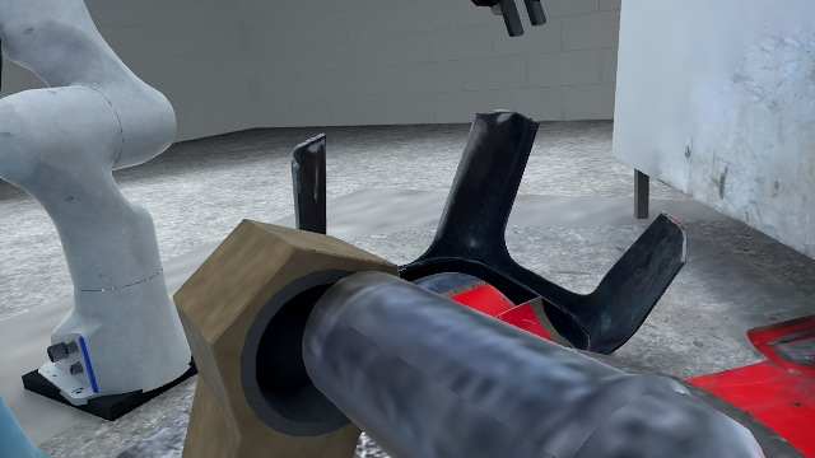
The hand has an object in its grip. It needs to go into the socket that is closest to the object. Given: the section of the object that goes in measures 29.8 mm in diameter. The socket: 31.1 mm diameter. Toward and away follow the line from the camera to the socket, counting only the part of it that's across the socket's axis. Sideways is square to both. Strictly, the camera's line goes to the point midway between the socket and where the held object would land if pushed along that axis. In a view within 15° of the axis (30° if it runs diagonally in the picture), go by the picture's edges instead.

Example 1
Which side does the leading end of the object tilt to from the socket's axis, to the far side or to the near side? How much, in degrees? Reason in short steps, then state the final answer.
If it were straight, the object would be seen about 35° from end-on
It's seen about 32° from end-on
Its tail end leans 35 - 32 = 3° to the near side, so its leading end points to the far side
=> 3 degrees to the far side
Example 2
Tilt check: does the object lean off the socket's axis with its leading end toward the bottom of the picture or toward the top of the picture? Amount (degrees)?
1 degree down
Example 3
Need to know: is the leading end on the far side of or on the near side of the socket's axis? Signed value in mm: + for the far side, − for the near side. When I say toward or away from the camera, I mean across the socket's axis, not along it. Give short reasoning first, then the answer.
Leading end at [365, 337], socket at [325, 354]
Gap along the axis ≈ 1.2 mm
Pushed straight in, it lands at [362, 335]
Its miss has a component of 18.9 px to the far side
Scale that way ≈ 3.83 px/mm
Offset = 18.9 / 3.83 = 4.9 mm
=> 4.9
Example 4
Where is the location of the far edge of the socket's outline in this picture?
[372, 388]
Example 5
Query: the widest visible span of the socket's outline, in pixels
149
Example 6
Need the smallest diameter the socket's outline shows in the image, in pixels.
122
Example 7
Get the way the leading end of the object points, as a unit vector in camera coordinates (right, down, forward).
[-0.51, -0.14, 0.85]
